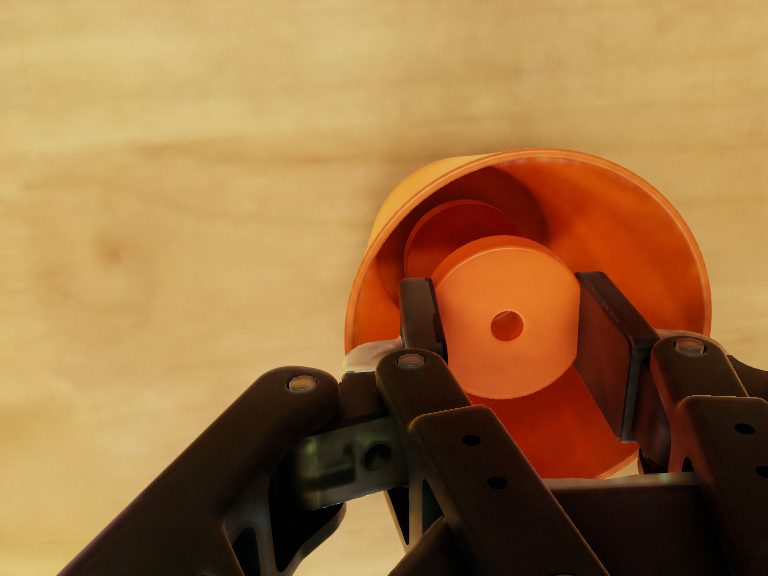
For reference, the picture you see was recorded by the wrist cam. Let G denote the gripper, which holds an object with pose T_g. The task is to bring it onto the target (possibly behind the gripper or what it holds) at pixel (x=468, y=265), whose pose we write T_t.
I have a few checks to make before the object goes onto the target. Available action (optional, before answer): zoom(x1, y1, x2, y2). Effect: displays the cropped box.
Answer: zoom(250, 110, 590, 450)
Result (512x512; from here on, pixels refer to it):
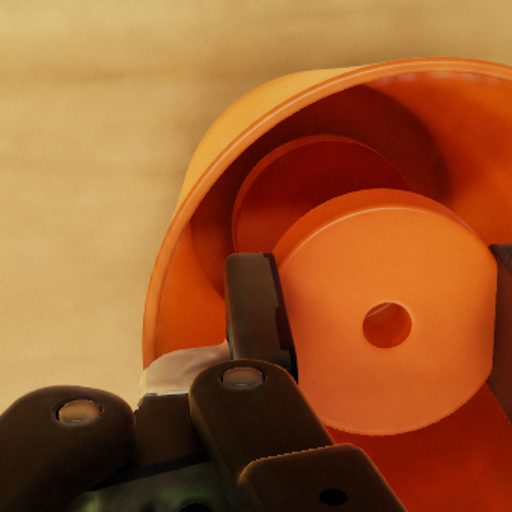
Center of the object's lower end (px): (373,301)
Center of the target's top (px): (328,234)
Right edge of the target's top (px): (421,232)
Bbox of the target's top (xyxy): [236, 143, 420, 323]
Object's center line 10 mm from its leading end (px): (386,325)
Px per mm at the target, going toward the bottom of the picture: 4.9
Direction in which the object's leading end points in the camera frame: [-0.04, -0.32, 0.95]
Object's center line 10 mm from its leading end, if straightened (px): (388,321)
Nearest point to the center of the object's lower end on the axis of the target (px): (382,307)
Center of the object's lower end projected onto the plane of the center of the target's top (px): (321,229)
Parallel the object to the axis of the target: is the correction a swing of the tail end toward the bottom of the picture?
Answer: No
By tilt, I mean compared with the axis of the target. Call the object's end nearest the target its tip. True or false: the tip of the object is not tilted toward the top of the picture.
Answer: False
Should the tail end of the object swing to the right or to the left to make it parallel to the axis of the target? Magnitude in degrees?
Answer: Right, 2°
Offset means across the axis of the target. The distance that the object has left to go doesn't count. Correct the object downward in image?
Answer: Yes
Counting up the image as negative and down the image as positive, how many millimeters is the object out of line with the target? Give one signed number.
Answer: -1 mm
